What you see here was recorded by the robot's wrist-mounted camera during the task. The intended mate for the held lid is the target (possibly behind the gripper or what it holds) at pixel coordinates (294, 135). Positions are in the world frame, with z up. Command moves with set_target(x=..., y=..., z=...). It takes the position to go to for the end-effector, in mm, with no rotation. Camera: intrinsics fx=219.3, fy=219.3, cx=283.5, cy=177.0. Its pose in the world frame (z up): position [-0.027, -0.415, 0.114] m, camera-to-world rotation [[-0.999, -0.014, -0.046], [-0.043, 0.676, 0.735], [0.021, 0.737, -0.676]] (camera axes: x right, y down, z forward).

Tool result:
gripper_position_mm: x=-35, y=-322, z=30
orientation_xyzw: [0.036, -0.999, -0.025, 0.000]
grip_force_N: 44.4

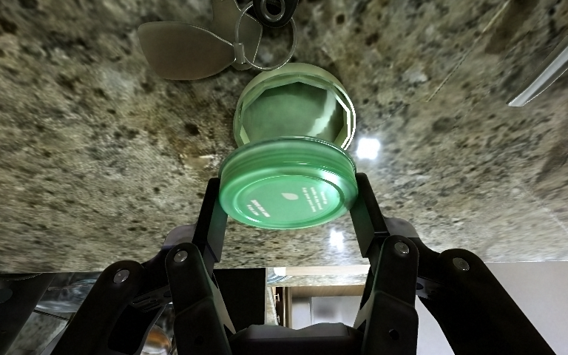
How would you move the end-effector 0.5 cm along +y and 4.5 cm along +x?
set_target(x=10, y=-317, z=30)
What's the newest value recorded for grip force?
44.4 N
